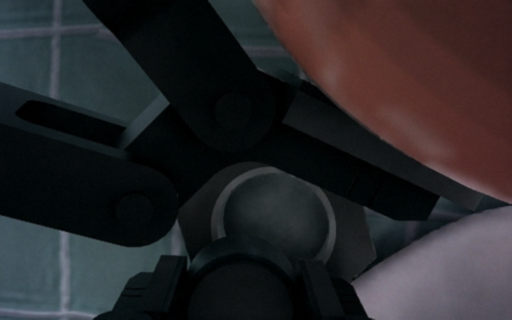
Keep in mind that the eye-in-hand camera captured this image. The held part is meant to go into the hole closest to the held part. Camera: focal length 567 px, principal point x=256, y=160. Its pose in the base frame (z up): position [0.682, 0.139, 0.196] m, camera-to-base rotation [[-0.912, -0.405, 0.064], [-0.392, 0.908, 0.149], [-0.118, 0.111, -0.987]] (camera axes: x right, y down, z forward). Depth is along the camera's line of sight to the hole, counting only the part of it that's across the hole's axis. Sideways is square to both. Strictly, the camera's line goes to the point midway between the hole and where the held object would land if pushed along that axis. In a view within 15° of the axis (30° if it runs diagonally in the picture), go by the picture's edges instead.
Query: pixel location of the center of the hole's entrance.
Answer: x=272, y=228

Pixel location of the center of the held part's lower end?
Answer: x=240, y=287

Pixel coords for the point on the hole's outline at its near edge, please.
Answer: x=294, y=177

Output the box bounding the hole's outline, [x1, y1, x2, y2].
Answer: [217, 173, 329, 283]

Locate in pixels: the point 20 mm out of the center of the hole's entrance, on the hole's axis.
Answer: x=265, y=247

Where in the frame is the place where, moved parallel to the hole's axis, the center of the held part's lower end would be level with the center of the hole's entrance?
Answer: x=242, y=282

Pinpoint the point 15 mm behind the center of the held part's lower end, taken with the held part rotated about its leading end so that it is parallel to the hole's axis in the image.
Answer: x=231, y=307

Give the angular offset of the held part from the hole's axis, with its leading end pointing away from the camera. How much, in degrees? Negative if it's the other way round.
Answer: -0.7

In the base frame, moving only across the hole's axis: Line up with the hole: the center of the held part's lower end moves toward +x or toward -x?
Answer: -x

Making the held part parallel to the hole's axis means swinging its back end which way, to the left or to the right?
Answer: left

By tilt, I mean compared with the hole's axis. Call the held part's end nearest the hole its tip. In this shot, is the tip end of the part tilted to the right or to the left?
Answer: It's tilted to the left.

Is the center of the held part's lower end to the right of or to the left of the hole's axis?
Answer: left

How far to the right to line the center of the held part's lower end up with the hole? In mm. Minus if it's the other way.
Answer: 2.0

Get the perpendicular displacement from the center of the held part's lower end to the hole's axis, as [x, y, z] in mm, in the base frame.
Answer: [-1.6, -17.8, 0.0]

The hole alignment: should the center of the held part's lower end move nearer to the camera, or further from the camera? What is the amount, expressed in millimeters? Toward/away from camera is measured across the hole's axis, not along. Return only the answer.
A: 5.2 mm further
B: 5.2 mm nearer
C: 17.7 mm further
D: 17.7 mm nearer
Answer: D

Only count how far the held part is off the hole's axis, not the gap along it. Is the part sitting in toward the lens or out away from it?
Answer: out

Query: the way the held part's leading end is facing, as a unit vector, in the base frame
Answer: [0.16, -0.01, -0.99]

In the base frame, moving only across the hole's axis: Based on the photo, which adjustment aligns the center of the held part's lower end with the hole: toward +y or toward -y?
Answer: -y

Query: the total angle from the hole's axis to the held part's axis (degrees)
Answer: 9.4°
